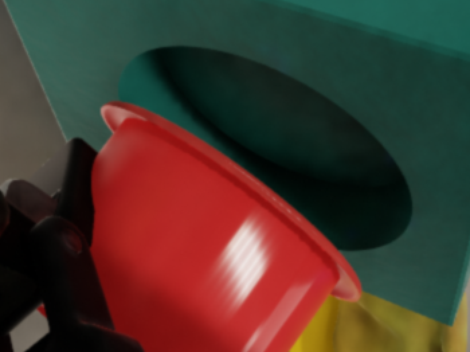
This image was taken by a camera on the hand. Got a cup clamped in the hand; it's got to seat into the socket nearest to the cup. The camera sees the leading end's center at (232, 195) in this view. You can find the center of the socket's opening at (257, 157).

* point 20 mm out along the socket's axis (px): (218, 228)
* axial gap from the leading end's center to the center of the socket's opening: 11.5 mm

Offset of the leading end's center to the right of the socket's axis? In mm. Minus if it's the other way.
-0.8

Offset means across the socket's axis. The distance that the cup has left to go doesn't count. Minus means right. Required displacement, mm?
-0.8 mm
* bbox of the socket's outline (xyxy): [118, 47, 412, 250]

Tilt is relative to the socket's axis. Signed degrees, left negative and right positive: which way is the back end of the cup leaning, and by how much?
-8°

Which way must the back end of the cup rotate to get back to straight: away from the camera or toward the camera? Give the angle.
Toward the camera, 15°

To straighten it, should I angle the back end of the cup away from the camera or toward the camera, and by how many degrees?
Toward the camera, 15 degrees
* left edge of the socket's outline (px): (118, 81)
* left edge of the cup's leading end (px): (110, 104)
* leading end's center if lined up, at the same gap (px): (235, 197)
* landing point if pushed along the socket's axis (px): (254, 155)
